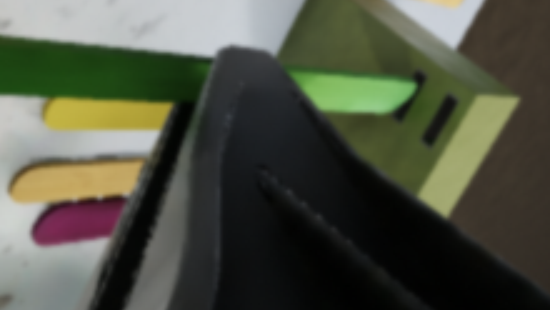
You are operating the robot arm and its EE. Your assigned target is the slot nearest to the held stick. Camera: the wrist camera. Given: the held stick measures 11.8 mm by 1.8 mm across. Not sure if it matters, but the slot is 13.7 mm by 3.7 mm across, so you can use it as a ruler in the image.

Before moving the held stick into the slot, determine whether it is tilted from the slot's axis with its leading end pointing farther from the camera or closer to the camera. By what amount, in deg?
farther, 1 degree
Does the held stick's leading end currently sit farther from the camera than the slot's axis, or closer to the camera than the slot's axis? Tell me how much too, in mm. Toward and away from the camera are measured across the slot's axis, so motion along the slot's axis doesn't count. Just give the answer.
farther, 0.7 mm
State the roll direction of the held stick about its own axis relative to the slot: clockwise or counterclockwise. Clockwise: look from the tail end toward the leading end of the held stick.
clockwise
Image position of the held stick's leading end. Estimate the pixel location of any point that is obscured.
(406, 96)
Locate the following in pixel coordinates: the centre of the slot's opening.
(409, 96)
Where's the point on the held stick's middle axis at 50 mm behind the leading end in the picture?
(271, 85)
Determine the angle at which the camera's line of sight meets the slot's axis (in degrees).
33 degrees
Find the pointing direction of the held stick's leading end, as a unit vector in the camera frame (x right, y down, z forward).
[0.51, 0.07, 0.86]
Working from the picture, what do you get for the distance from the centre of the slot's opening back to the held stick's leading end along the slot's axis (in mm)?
0.3 mm
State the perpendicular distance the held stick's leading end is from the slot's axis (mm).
0.7 mm
